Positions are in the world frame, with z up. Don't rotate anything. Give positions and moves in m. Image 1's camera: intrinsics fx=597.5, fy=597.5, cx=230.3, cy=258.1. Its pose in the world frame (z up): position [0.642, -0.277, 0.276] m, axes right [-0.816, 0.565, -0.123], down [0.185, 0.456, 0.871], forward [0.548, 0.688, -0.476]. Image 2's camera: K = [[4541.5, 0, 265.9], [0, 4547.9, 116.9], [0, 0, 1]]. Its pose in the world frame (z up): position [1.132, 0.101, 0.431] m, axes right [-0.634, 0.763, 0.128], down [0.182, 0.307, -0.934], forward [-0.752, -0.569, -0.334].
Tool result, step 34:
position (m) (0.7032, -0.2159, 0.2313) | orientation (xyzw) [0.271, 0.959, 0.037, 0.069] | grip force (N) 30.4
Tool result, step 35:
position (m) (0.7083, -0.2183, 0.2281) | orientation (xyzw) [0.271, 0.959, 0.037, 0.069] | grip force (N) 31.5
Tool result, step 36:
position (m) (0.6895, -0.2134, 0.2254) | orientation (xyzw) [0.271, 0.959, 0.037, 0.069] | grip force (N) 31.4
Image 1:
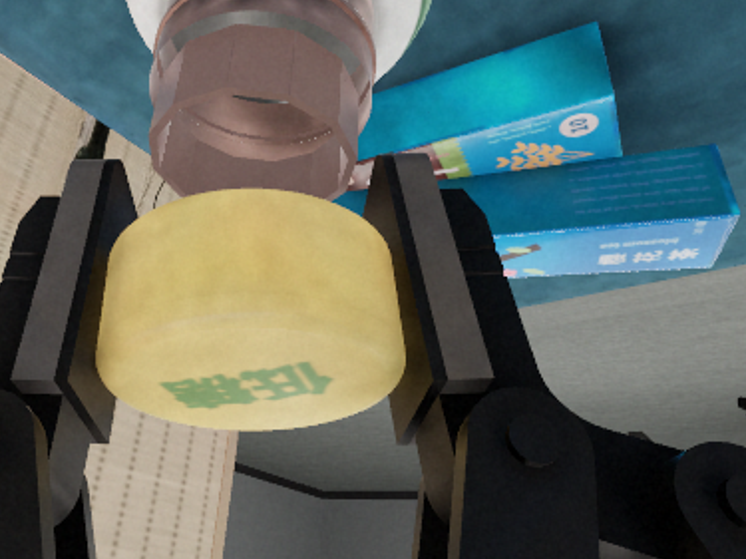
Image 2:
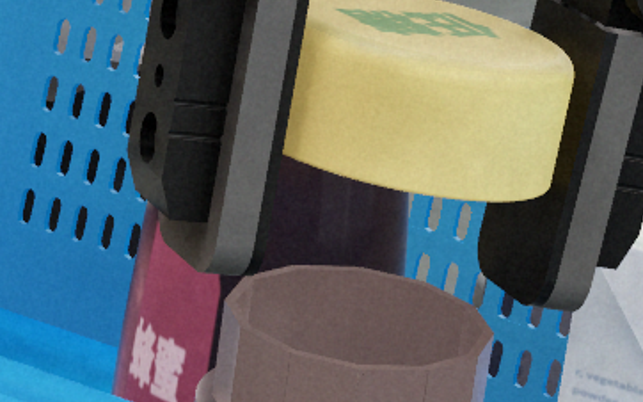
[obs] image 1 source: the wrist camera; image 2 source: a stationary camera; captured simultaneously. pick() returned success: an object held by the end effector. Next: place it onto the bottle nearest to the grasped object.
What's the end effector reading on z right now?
0.2254 m
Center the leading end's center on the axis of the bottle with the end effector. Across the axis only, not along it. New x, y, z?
(0.6923, -0.2130, 0.2254)
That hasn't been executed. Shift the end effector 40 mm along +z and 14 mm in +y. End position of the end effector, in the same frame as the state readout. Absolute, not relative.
(0.6895, -0.1994, 0.2654)
